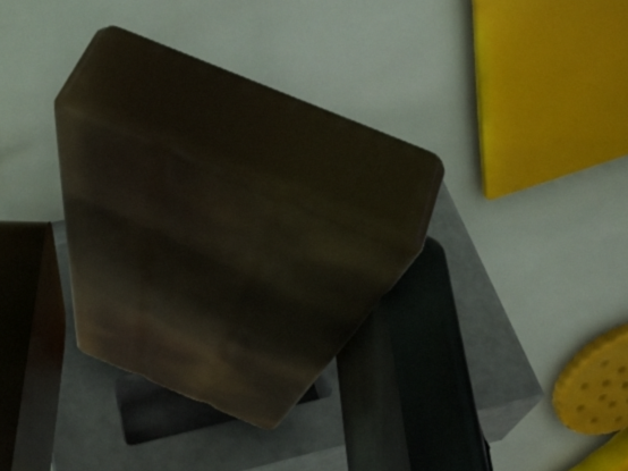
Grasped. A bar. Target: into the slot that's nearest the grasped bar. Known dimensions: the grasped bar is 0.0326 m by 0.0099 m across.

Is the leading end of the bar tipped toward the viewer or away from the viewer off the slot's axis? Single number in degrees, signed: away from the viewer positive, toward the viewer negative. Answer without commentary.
5
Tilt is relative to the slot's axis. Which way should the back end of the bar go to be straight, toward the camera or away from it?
Away from the camera, by 5°.
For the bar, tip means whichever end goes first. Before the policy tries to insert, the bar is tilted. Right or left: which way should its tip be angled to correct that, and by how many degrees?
Right, 6 degrees
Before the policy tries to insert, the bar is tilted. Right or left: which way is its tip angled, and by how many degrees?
Left, 6 degrees
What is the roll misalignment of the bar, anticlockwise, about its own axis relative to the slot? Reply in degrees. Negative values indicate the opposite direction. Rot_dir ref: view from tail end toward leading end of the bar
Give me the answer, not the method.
-35
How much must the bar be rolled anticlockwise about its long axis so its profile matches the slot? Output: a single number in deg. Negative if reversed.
35
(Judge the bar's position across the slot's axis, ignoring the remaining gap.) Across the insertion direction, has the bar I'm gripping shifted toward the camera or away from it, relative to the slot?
It has shifted away from the camera.
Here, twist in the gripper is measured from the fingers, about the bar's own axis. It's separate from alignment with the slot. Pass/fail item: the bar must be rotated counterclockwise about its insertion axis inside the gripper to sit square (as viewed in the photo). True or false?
True
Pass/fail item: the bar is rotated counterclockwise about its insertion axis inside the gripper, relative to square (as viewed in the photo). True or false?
False
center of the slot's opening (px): (223, 387)
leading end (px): (185, 362)
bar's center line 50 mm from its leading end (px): (226, 221)
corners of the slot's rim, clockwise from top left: (112, 378), (313, 332), (334, 395), (125, 447)
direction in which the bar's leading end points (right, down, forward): [-0.13, 0.46, 0.88]
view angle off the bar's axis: 17°
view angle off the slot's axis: 20°
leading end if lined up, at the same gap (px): (224, 370)
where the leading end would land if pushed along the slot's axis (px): (186, 379)
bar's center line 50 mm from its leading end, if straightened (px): (174, 180)
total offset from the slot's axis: 6 mm
